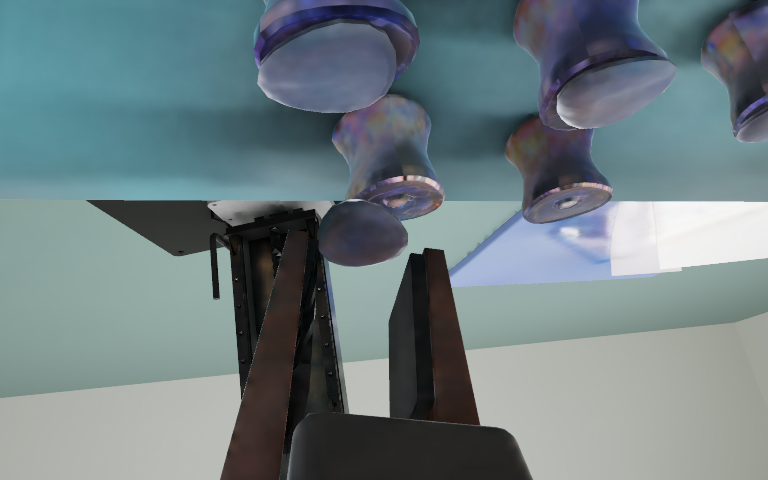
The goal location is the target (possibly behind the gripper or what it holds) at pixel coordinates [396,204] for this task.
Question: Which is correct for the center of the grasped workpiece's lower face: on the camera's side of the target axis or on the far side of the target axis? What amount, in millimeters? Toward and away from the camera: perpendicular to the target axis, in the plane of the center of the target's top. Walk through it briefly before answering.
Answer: Leading end at [360, 233], target at [396, 204]
Gap along the axis ≈ 6.1 mm
Pushed straight on, it lands at [356, 208]
Its miss has a component of 2.4 px towards the camera
Scale that way ≈ 1.81 px/mm
Offset = 2.4 / 1.81 = 1.3 mm
So: 1.3 mm to the camera's side
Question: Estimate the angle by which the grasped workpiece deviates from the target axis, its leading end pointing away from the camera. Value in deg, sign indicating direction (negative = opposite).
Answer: +25
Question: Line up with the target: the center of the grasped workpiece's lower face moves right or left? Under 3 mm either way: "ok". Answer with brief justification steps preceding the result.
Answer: Leading end at [360, 233], target at [396, 204]
Gap along the axis ≈ 6.1 mm
Pushed straight on, it lands at [356, 208]
Its miss has a component of 40.2 px left
Scale that way ≈ 4.47 px/mm
Offset = 40.2 / 4.47 = 9.0 mm
So: right
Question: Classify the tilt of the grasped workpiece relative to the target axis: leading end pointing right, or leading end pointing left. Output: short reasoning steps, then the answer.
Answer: Leading end at [360, 233]
10 mm back along its center line: [360, 267]
If it were straight, that would be at [367, 277]
The difference has a component of 5.3 px left
At about 4.76 px/mm, that's 5.3 / 4.76 = 1.1 mm
Its tail end leans asin(1.1 / 10) = 6° that way, so its leading end points right
So: right
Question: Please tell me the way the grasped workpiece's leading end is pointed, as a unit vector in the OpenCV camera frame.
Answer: [-0.01, -0.70, 0.71]
